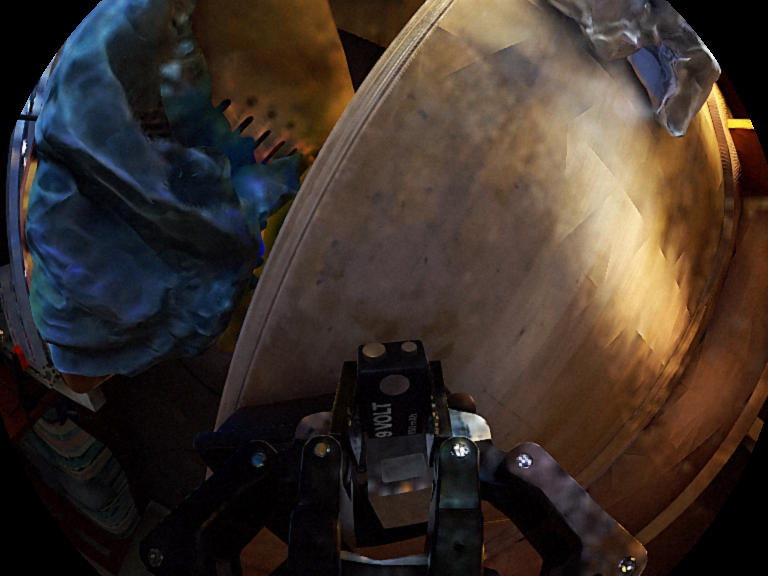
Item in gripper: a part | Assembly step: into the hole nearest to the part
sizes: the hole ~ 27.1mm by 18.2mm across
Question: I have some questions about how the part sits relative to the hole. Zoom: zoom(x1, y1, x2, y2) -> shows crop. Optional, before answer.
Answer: zoom(260, 280, 550, 570)
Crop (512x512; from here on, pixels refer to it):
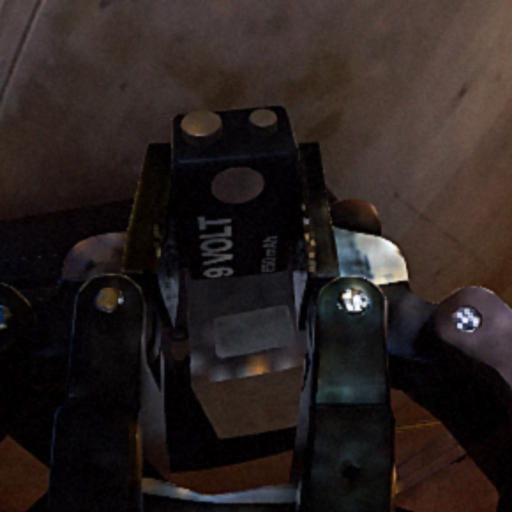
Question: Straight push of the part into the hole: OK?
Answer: No. Tilt the part's back end 7° left and 9° farther from the camera, pivoting on its leading end. Shift the part 0.0007 m left and 0.0067 m farther from the camera. Then slide it straight in.
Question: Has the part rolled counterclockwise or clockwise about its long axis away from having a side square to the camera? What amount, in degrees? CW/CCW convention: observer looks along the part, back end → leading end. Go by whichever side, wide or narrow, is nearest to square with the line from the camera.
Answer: Counterclockwise, 5°
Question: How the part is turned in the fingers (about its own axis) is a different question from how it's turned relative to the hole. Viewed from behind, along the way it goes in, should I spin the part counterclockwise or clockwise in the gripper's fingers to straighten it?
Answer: clockwise
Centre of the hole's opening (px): [253, 331]
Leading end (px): [236, 254]
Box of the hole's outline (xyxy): [212, 303, 297, 358]
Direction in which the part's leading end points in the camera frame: [0.04, 0.89, 0.45]
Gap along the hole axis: 0.0487 m
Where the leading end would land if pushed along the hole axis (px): [259, 345]
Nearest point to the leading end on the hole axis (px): [229, 238]
